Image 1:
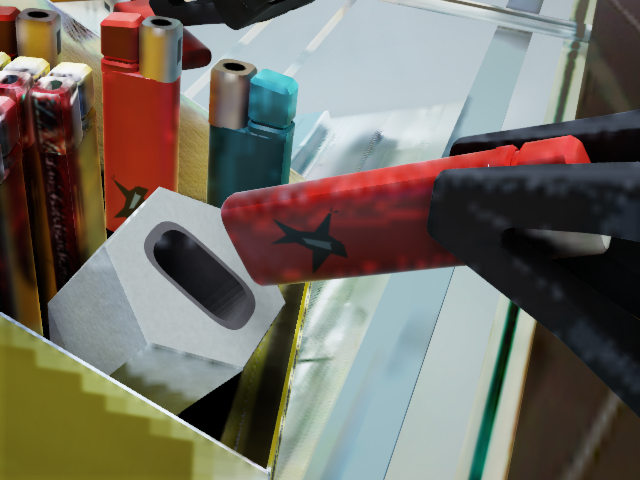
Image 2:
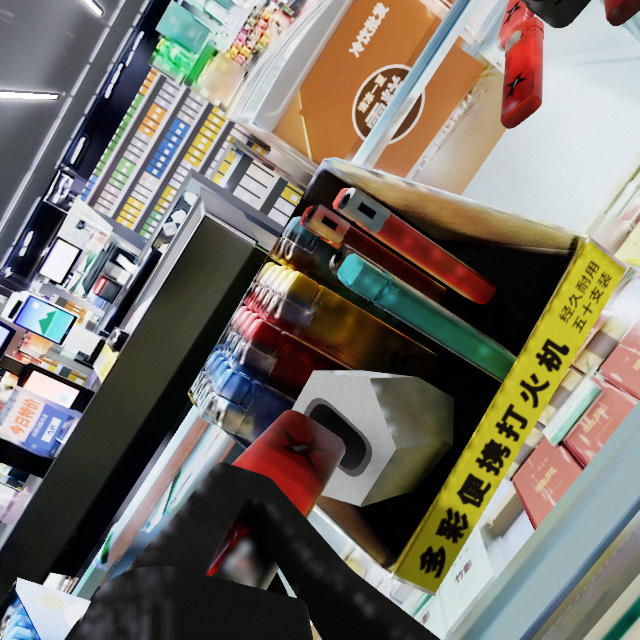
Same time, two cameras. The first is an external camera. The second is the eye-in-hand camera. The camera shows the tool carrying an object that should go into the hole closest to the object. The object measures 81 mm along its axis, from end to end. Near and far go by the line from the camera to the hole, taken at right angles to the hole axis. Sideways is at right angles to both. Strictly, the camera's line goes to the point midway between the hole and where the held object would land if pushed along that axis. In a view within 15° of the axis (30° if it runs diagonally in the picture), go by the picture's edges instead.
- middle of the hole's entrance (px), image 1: [201, 275]
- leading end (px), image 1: [243, 241]
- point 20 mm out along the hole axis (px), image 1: [246, 236]
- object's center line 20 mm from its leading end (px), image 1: [318, 231]
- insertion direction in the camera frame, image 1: [-0.59, 0.45, 0.67]
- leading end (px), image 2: [312, 434]
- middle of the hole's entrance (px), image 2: [335, 436]
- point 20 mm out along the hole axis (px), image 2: [297, 441]
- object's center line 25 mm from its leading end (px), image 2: [288, 465]
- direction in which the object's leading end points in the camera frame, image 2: [0.25, -0.16, 0.95]
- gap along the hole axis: 15 mm
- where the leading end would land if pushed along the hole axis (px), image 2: [340, 431]
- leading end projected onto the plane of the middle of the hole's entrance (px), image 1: [209, 270]

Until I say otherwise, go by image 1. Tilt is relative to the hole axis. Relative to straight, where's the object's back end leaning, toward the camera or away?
It's leaning away from the camera.

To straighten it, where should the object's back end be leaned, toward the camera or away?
It should be leaned toward the camera.

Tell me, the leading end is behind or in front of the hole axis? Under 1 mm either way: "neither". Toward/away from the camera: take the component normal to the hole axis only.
behind

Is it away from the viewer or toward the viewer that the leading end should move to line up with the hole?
toward

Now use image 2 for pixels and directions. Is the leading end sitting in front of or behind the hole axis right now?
in front

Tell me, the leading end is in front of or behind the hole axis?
in front
